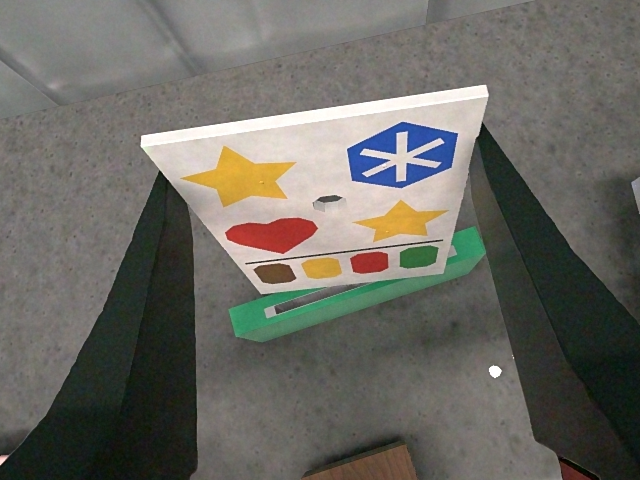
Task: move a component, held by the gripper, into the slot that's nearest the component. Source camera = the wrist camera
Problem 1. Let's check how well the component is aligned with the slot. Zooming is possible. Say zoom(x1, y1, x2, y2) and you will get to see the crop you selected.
zoom(160, 70, 460, 370)
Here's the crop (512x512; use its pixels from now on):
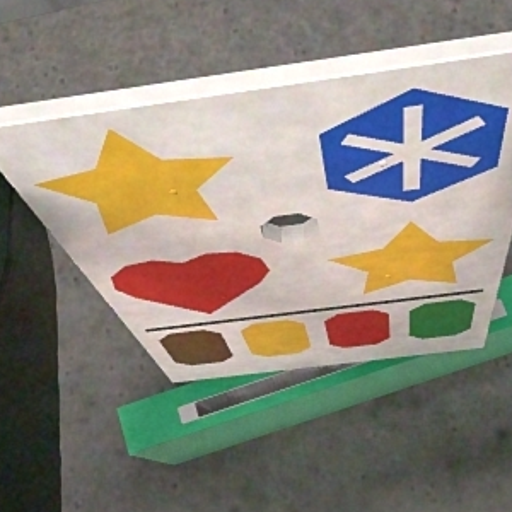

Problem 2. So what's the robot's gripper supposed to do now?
Tilt the component's top 9.0 degrees toward the bottom of the picture, pivoting on its bottom. Twist it 12.3 degrees anticlockwise, as seen from its top. Shift the component 3.3 mm to the right and 0.7 mm toward the top of the picture. Then guide it straight in.

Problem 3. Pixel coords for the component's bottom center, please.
(324, 359)

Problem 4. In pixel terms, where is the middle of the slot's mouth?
(340, 361)

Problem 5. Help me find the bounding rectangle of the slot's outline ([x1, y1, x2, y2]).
[194, 305, 489, 417]

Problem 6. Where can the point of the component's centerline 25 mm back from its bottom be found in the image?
(314, 319)

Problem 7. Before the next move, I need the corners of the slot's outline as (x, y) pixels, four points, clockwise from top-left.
(194, 402), (483, 305), (489, 320), (198, 417)

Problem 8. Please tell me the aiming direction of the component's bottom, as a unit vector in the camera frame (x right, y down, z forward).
[0.14, 0.40, 0.91]

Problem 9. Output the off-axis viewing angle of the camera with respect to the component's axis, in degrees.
19.5

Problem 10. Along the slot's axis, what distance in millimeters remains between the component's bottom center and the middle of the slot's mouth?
Hard to tell from nearly end-on: probably 2 to 23 mm. A look from the side would settle it.

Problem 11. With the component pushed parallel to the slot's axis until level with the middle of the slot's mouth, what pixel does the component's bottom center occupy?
(326, 364)

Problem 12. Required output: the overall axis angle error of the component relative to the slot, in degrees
9.1
